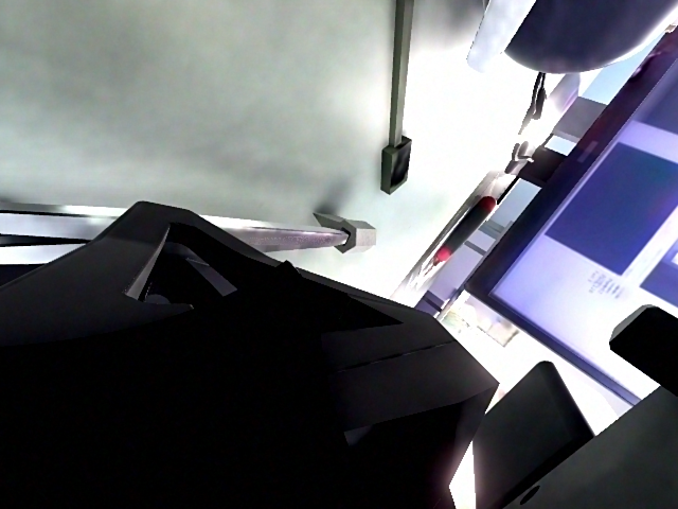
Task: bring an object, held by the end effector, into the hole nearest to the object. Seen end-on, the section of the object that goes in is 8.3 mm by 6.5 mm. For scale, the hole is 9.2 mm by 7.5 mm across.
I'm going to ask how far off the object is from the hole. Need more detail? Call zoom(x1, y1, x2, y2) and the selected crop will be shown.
zoom(280, 180, 390, 290)
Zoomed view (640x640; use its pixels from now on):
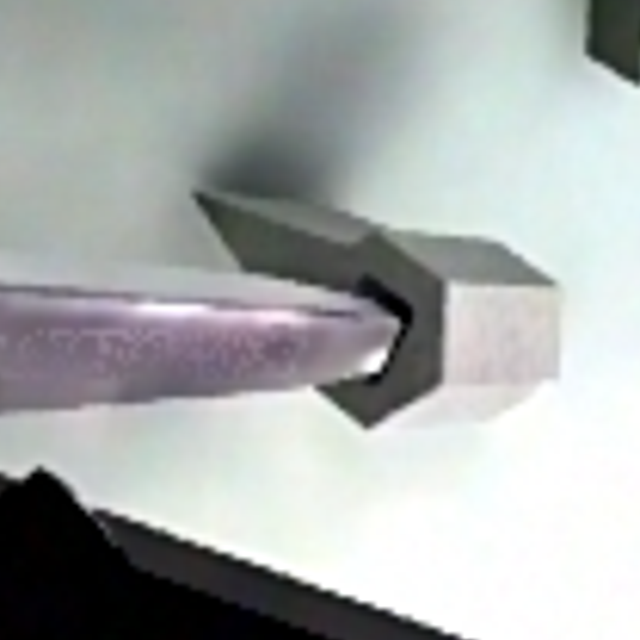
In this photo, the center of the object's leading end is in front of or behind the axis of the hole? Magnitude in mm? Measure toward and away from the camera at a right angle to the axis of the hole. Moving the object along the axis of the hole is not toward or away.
In front, 3.6 mm
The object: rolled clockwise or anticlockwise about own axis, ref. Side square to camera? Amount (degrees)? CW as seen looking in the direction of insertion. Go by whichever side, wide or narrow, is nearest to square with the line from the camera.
Clockwise, 29°
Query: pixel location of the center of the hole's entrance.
(369, 330)
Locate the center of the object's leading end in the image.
(372, 335)
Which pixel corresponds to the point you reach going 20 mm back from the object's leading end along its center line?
(246, 335)
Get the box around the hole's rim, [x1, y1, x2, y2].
[323, 270, 417, 390]
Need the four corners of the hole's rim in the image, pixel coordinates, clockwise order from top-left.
(364, 270), (417, 310), (374, 390), (323, 349)
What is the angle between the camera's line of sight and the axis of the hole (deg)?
33°
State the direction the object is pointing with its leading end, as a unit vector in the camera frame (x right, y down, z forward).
[0.56, -0.04, 0.83]
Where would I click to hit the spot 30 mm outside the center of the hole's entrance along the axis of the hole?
(175, 329)
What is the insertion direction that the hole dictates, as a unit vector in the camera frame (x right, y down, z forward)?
[0.56, -0.05, 0.82]
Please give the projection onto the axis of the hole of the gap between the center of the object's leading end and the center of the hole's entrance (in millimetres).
4.9 mm
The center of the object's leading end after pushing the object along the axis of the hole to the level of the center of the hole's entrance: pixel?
(400, 336)
